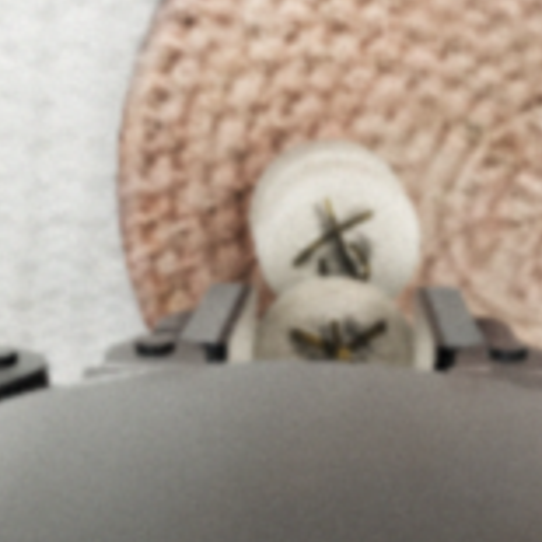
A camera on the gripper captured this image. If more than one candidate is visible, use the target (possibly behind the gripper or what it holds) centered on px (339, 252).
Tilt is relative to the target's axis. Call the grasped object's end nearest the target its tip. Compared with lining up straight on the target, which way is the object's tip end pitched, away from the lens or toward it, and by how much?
Away from the lens, 14°

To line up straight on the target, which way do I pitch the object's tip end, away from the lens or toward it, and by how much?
Toward the lens, 14°

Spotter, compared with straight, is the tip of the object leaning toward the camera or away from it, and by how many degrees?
Away from the camera, 14°

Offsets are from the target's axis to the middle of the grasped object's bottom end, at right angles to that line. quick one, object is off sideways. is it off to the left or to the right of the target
to the left

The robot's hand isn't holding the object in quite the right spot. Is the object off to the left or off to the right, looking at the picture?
It's off to the left.

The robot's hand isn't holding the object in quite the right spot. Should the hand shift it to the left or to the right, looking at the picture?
It should shift it to the right.

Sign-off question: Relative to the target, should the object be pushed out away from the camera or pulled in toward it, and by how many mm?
In toward the camera, 15.7 mm

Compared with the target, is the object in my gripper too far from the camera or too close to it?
It's too far from the camera.

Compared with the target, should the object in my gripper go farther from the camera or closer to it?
It should go closer to the camera.
